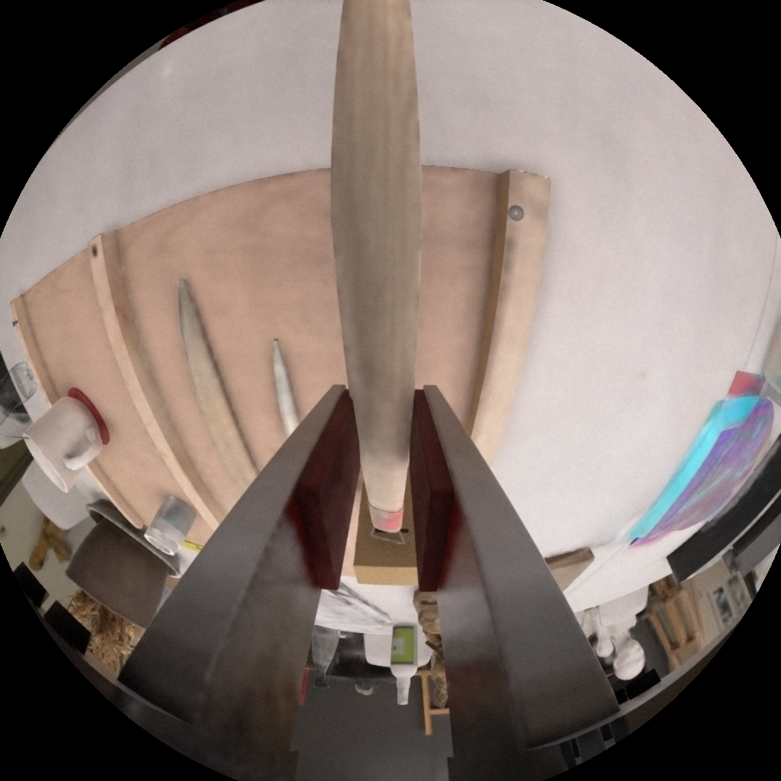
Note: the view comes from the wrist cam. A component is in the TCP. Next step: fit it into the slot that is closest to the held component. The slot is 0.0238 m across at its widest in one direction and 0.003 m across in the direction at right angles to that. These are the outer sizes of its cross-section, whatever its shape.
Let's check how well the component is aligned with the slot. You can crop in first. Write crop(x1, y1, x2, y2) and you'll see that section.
crop(290, 420, 450, 580)
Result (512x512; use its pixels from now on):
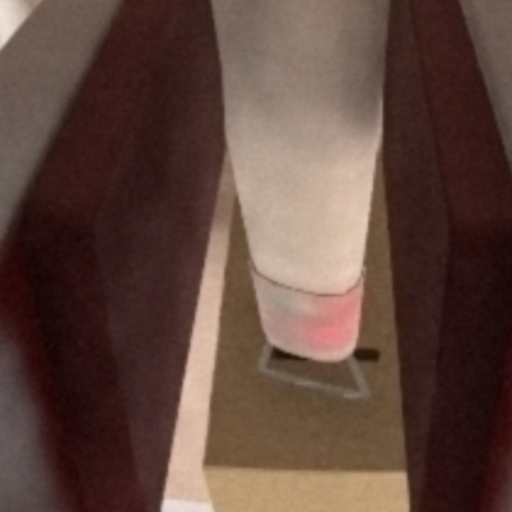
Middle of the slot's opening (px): (321, 354)
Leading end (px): (313, 385)
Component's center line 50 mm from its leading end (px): (309, 302)
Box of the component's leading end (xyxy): [261, 368, 366, 401]
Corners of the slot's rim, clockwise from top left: (261, 345), (380, 348), (381, 361), (260, 358)
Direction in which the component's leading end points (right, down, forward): [0.00, 0.69, 0.72]
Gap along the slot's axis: 2.6 mm
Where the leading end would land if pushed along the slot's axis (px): (313, 391)
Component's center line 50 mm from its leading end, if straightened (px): (313, 232)
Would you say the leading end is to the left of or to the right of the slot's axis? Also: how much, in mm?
Left, 1.4 mm
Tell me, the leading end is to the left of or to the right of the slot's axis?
Left
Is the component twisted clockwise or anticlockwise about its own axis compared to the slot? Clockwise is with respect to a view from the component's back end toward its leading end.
Clockwise
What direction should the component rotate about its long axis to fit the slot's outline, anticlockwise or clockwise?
Anticlockwise
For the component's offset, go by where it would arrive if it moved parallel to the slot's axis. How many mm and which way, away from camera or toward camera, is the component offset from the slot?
8.6 mm toward the camera.
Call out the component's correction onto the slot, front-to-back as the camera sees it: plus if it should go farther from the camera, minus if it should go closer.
+8.6 mm
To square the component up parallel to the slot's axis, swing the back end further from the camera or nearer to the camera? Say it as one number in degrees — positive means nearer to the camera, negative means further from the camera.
-14
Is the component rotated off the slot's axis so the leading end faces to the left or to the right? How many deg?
Right, 1°
